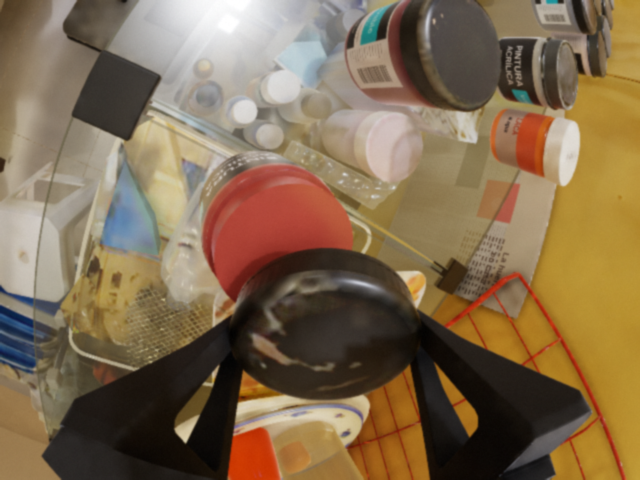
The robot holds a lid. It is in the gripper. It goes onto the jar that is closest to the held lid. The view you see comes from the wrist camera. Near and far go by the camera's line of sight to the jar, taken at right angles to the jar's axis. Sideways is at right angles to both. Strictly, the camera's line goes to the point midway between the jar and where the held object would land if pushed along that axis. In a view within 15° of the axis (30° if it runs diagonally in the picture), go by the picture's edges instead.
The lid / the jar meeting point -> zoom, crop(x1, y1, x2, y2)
crop(130, 50, 510, 430)
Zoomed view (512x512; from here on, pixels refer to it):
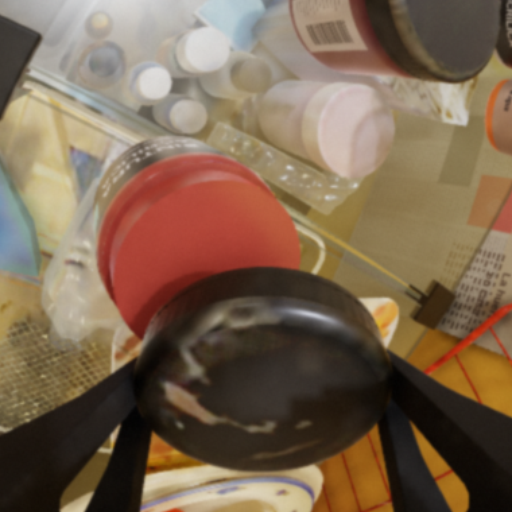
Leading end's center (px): (262, 372)
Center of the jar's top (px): (213, 277)
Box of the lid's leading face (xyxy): [141, 266, 381, 439]
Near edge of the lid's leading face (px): (207, 276)
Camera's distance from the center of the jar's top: 11.7 cm
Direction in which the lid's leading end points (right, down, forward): [0.00, -0.47, 0.88]
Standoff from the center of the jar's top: 26.2 mm
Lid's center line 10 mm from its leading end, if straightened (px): (278, 395)
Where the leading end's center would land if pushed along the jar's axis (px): (229, 322)
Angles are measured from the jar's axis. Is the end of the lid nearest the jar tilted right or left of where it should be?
right
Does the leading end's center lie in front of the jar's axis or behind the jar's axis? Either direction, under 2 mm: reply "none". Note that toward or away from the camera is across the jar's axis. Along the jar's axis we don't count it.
Behind
